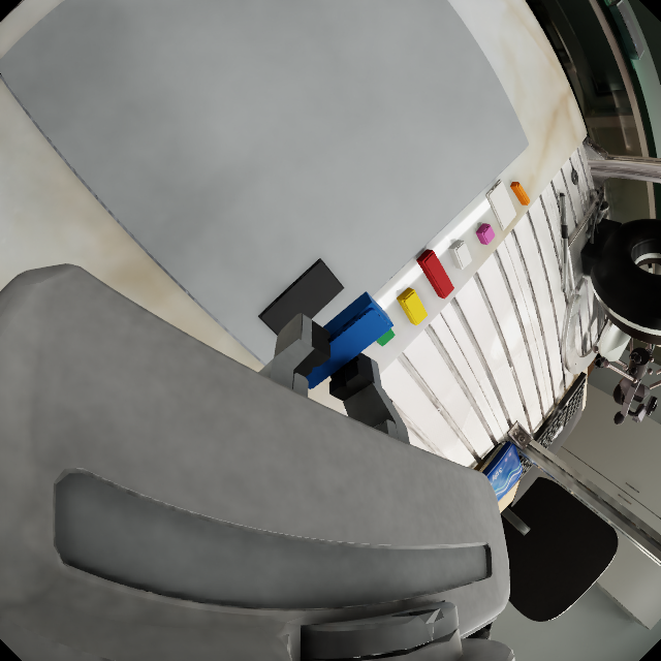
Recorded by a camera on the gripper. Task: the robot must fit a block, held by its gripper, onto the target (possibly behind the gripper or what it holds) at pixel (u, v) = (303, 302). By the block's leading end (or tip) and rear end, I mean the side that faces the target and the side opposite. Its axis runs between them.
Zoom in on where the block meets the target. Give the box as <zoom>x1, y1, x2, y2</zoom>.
<zoom>180, 170, 430, 420</zoom>
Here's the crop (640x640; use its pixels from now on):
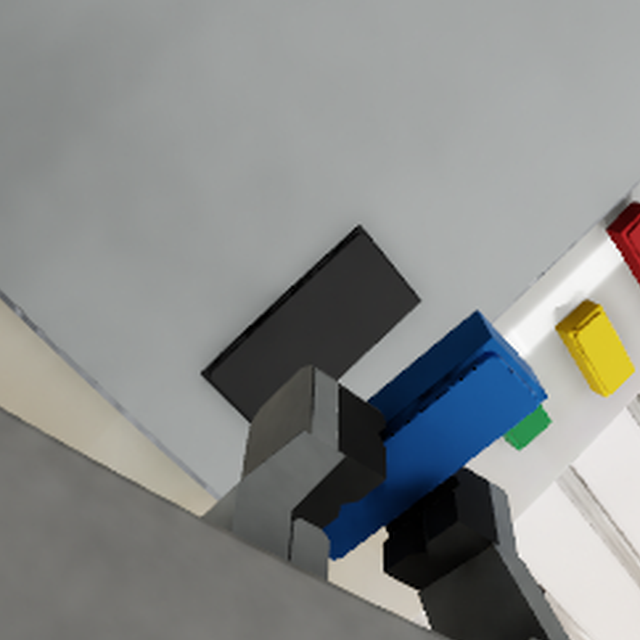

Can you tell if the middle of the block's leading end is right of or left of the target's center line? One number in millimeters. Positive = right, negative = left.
-15

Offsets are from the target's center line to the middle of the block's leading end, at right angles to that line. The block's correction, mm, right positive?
15 mm

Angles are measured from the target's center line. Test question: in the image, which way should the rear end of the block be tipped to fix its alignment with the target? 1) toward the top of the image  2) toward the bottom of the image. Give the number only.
1

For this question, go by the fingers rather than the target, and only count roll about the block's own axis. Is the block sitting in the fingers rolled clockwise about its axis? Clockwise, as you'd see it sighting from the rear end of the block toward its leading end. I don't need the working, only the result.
yes

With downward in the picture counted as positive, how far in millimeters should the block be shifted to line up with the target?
+11 mm

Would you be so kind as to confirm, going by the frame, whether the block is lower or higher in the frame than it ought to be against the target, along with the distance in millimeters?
Higher, 11 mm

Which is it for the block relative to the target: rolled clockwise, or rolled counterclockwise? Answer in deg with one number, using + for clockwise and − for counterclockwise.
-6

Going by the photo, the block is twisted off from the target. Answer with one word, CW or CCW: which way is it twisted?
CCW

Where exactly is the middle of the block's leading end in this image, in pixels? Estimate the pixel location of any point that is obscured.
[397, 426]

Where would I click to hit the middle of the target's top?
[316, 337]

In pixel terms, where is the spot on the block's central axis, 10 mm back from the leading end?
[407, 461]

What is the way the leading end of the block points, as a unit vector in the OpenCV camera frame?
[-0.15, -0.55, 0.82]

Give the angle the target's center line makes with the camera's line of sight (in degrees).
22

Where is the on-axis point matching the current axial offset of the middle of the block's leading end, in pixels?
[473, 469]

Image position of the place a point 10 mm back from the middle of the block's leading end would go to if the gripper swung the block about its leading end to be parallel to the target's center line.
[421, 447]

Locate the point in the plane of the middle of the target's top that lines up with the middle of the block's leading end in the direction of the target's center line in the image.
[265, 306]
